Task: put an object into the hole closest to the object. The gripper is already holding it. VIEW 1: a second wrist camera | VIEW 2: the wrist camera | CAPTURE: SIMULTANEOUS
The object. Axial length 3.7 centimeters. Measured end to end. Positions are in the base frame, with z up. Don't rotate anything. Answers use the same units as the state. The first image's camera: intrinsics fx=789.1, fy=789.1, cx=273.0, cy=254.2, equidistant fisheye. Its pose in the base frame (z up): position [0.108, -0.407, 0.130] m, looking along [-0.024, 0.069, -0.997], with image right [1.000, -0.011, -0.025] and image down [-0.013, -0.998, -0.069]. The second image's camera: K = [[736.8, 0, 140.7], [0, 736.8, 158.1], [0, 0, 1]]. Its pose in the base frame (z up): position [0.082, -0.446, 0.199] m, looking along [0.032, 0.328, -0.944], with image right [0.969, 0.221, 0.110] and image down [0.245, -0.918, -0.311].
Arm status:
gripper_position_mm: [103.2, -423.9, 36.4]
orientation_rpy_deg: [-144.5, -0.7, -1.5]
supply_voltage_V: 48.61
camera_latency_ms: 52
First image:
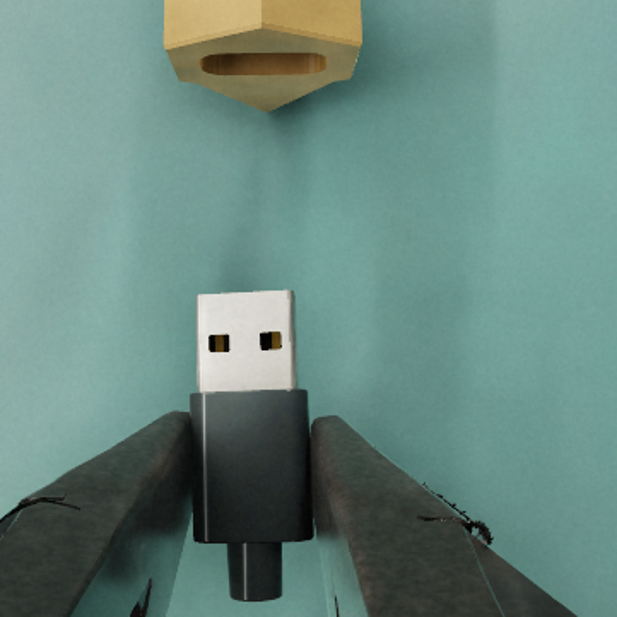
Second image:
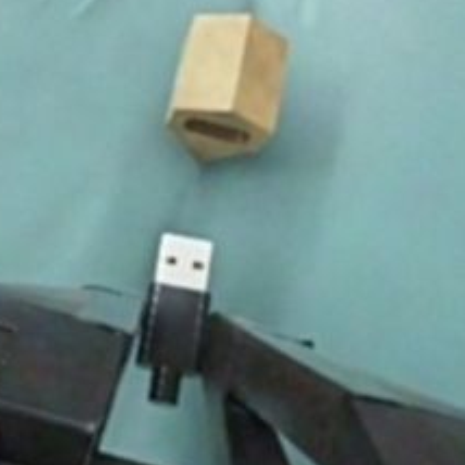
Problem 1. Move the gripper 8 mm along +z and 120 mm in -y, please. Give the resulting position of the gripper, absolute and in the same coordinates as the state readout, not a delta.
[103.2, -543.9, 44.4]
